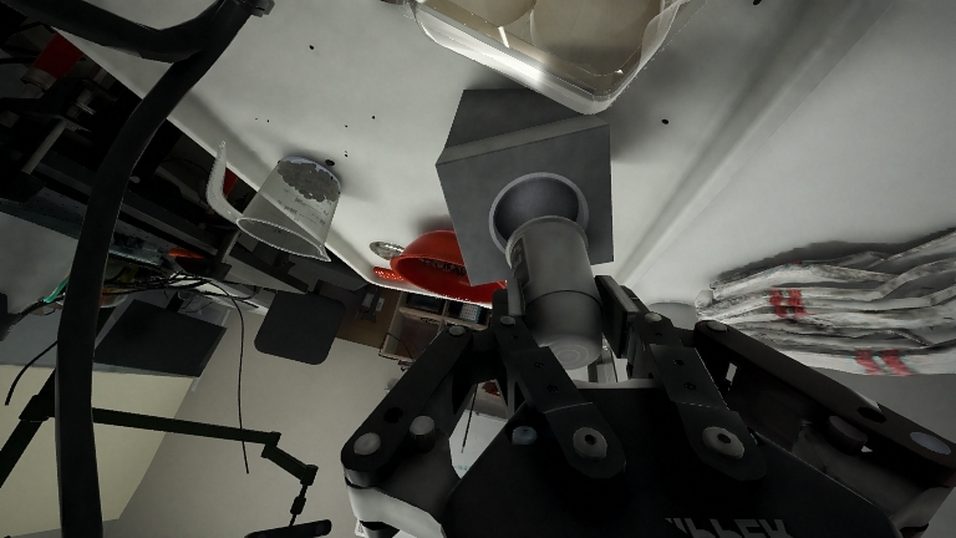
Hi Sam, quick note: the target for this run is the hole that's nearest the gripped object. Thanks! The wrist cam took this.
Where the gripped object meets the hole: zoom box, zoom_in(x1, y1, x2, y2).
zoom_in(340, 90, 660, 410)
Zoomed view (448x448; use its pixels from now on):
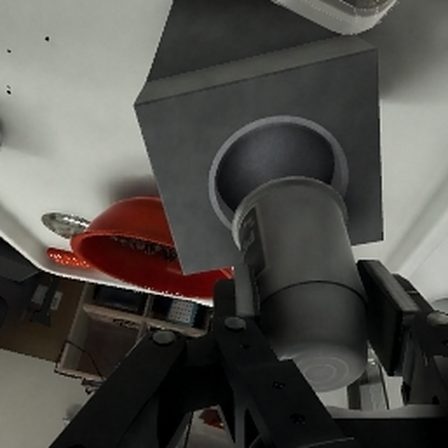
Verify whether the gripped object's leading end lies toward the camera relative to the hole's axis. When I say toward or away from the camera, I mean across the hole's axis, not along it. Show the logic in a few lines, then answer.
Leading end at (288, 222), hole at (277, 184)
Gap along the axis ≈ 5.1 mm
Pushed straight in, it lands at (286, 217)
Its miss has a component of 33.5 px away from the camera
Scale that way ≈ 2.18 px/mm
Offset = 33.5 / 2.18 = 15.4 mm
Answer: No
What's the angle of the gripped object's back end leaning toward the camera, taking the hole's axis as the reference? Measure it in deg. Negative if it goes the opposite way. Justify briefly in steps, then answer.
If it were straight, the gripped object would be seen about 29° from end-on
It's seen about 40° from end-on
Its back end leans 40 - 29 = 11° away from the camera, so its leading end points toward the camera
Answer: -11
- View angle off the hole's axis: 25°
